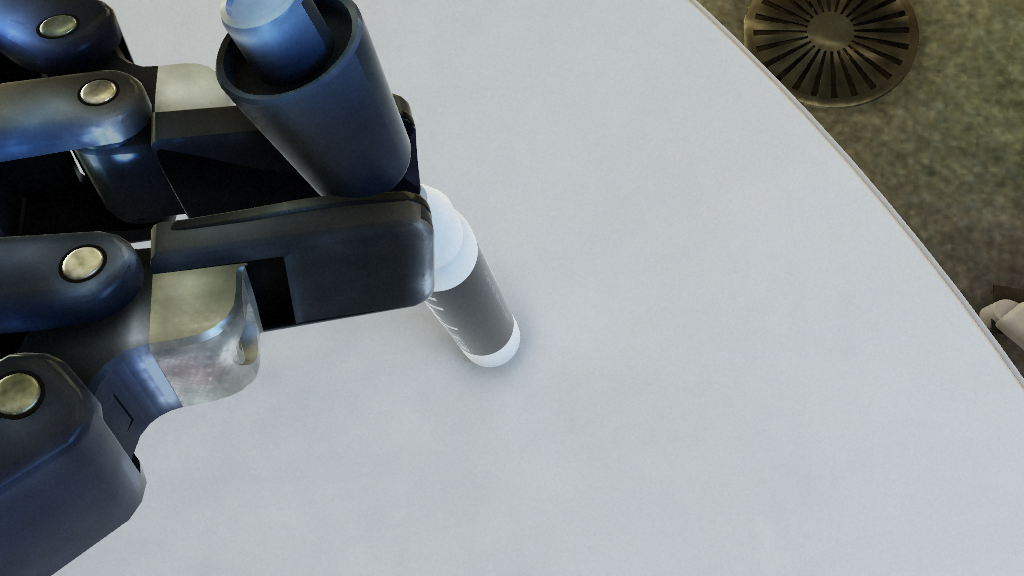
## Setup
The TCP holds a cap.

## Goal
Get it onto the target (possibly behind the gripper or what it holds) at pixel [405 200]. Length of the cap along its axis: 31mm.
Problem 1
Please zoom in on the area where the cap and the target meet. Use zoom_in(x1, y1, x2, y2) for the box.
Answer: zoom_in(150, 0, 500, 350)
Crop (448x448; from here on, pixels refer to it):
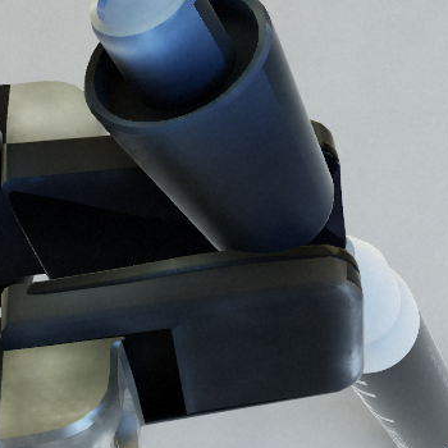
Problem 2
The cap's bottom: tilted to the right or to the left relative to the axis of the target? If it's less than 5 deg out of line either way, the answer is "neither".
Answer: right
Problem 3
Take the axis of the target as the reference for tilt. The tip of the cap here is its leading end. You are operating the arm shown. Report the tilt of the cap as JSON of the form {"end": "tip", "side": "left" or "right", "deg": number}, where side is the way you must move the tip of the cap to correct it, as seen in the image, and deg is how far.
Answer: {"end": "tip", "side": "left", "deg": 6}
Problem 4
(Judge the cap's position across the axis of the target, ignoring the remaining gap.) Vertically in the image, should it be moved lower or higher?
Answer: Higher
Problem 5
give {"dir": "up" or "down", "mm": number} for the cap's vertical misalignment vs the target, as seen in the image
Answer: {"dir": "down", "mm": 5}
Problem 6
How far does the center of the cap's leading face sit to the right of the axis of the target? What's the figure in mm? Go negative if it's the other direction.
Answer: 0
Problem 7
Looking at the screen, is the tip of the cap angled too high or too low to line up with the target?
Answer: Too low
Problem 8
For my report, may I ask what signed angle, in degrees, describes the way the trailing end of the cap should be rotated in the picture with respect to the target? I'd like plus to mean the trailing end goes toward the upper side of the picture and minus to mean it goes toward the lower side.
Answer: -13°
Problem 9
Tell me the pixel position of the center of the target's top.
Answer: (326, 256)
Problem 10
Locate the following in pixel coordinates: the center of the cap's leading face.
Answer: (271, 208)
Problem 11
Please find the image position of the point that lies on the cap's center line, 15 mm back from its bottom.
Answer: (214, 117)
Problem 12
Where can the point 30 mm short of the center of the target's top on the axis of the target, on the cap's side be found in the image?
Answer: (261, 151)
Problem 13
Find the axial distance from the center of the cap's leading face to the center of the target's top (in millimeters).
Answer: 26
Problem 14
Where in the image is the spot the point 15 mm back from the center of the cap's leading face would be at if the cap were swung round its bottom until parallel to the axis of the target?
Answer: (227, 143)
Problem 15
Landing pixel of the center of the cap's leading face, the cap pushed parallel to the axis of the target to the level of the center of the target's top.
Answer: (327, 291)
